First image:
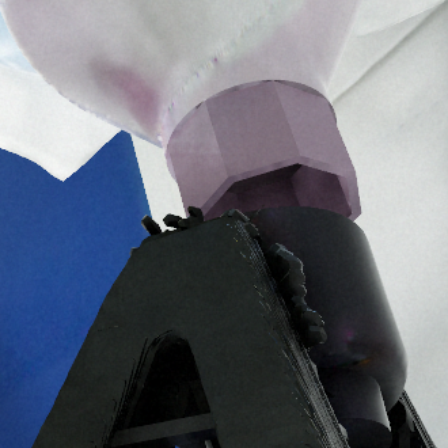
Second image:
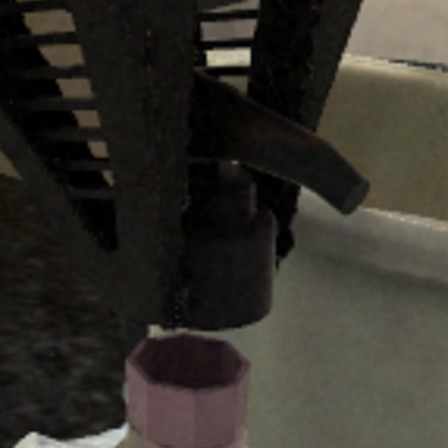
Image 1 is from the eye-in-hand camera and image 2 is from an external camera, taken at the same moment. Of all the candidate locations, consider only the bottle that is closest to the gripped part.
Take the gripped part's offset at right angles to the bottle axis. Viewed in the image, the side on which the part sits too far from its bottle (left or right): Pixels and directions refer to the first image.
Left

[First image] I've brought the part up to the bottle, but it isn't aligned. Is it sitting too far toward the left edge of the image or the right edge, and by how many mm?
The left edge, 5.5 mm

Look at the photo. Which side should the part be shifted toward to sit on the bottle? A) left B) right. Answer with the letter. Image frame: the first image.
B

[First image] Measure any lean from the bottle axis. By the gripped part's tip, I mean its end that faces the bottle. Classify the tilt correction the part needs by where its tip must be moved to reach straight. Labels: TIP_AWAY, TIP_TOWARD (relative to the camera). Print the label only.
TIP_AWAY

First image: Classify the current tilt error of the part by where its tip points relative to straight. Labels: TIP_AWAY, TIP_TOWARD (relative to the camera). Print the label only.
TIP_TOWARD

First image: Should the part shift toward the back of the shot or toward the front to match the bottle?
Toward the back

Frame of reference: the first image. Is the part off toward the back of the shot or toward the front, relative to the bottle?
Toward the front
